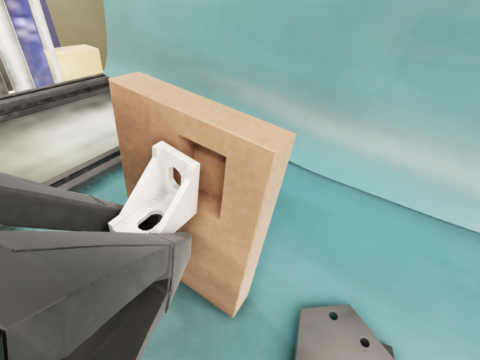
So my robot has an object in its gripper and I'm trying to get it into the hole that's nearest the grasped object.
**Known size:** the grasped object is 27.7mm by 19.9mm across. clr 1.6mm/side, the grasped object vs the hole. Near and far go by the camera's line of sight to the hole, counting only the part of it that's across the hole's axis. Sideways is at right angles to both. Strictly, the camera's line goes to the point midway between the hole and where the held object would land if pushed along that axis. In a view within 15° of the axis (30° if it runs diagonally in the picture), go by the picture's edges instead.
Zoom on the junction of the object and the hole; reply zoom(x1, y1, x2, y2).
zoom(100, 90, 270, 260)
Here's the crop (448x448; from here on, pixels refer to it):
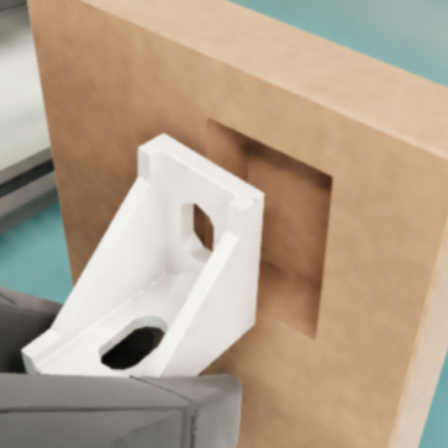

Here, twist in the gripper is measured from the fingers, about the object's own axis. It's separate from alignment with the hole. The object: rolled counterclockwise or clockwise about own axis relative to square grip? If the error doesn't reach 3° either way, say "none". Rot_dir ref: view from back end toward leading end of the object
Clockwise

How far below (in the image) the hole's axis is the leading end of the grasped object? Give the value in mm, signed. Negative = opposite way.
-4.6

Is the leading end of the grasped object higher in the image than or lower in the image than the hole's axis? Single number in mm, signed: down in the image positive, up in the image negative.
-4.6

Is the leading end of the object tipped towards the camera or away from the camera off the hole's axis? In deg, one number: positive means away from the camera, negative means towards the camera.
-3

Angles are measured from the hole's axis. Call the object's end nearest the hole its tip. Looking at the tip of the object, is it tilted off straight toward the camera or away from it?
Toward

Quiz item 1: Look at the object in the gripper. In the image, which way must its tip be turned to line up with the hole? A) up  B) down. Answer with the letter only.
B

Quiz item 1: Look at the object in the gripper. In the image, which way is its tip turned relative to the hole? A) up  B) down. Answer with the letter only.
A

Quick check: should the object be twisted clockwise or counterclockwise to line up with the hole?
counterclockwise

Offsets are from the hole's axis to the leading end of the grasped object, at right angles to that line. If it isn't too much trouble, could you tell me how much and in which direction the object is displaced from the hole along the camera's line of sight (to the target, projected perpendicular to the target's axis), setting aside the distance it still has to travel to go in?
6.2 mm away from the camera

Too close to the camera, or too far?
Too far.

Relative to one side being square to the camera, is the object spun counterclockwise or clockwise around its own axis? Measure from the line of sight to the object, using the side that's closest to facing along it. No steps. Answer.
Counterclockwise

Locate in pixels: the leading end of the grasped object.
(210, 233)

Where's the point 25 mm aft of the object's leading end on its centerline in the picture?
(76, 332)

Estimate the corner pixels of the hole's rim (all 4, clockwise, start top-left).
(203, 115), (337, 178), (315, 341), (204, 277)

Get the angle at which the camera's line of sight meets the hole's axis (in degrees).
51°

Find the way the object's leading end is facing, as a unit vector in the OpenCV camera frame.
[0.53, -0.51, 0.68]

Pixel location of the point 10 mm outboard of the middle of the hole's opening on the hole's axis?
(216, 267)

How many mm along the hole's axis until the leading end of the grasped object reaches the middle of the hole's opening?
3.1 mm

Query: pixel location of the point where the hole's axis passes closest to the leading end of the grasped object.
(248, 243)

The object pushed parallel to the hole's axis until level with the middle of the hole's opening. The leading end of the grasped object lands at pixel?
(223, 224)

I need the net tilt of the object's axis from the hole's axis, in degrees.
3°
